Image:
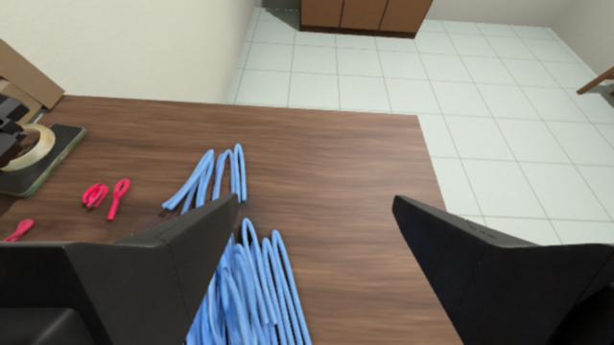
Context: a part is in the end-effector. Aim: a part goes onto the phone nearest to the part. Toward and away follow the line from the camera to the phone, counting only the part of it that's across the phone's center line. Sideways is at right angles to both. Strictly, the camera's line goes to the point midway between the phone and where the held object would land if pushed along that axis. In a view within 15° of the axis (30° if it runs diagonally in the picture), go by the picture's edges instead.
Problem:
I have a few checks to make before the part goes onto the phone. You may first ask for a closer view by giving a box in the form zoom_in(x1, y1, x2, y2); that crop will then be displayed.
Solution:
zoom_in(0, 110, 160, 270)
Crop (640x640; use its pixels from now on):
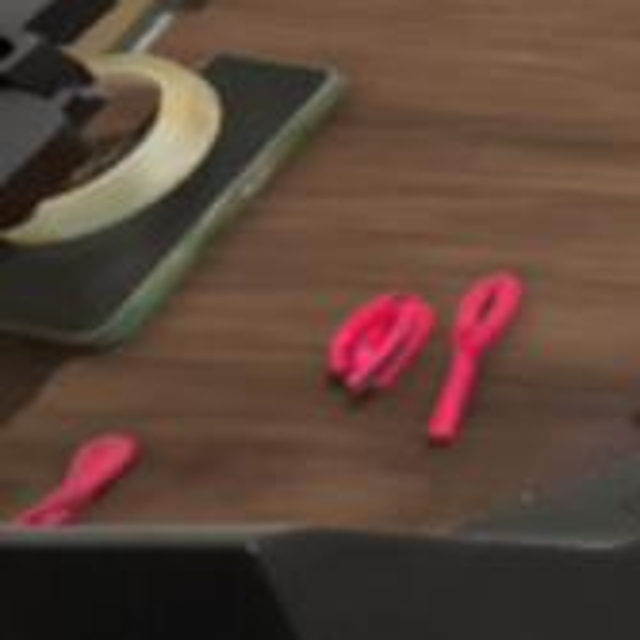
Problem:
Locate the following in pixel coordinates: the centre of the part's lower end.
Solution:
[103, 152]
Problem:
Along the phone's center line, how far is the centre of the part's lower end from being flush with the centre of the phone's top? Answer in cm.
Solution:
2.05 cm
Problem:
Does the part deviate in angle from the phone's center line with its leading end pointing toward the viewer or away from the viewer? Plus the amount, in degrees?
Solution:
toward, 1°
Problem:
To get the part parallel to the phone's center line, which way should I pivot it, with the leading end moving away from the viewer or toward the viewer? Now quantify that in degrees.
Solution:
away, 1°
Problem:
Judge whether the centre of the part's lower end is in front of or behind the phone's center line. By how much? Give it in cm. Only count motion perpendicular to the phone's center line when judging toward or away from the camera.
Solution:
Hard to tell from this view: probably between 0.40 cm behind and 1.50 cm behind. A closer look or another angle would help.
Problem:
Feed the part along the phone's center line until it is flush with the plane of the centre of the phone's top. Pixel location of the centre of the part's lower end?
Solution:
[151, 175]
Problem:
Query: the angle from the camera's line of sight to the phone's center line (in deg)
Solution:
57°
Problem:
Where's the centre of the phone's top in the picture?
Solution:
[157, 180]
